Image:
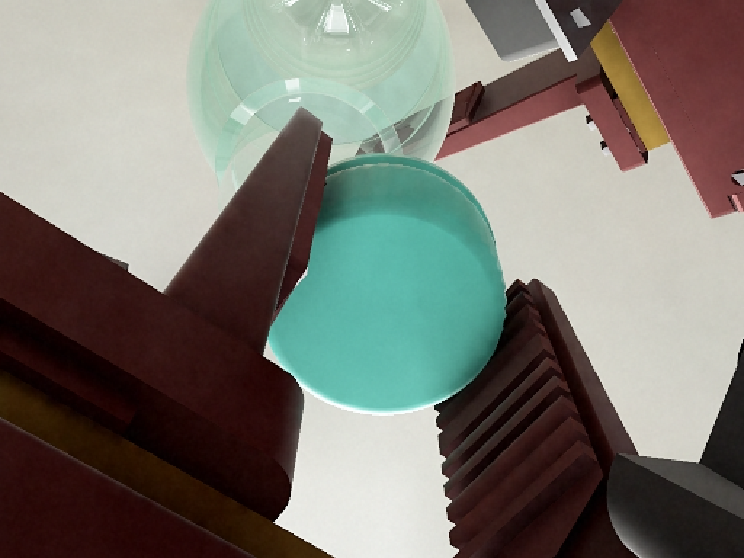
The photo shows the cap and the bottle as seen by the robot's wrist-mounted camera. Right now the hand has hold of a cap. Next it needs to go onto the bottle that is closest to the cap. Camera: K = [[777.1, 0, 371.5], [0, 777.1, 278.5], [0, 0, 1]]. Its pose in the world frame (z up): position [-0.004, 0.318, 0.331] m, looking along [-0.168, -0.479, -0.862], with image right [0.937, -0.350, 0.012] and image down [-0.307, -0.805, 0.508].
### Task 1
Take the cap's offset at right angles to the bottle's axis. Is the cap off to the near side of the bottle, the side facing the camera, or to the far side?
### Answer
far

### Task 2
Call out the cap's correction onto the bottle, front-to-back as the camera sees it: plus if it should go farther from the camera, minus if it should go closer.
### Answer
-1.6 mm

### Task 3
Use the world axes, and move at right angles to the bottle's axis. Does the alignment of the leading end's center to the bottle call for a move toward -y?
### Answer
no

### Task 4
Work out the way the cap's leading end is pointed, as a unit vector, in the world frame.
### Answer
[-0.01, -0.08, -1.00]

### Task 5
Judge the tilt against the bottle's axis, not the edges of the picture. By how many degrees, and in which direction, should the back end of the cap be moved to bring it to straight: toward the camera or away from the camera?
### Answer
5°, away from the camera

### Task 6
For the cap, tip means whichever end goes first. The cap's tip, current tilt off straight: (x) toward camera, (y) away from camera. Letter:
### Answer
y

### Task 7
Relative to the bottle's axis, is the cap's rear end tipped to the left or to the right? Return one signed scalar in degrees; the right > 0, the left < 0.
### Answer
-1

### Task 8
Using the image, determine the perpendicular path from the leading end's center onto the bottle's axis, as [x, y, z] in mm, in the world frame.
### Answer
[-10.7, 6.5, 0.0]

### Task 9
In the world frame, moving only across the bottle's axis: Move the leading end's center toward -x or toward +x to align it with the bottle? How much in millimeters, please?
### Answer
10.7 mm -x
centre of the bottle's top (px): (309, 173)
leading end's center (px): (382, 261)
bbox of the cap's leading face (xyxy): [270, 153, 494, 357]
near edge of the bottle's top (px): (311, 78)
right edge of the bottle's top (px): (404, 178)
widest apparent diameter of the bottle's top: 191 px
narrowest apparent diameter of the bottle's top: 175 px
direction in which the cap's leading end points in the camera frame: [0.01, -0.44, 0.90]
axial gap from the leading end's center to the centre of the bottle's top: 28.1 mm
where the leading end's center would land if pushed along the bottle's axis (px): (378, 185)
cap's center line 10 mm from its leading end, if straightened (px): (384, 297)
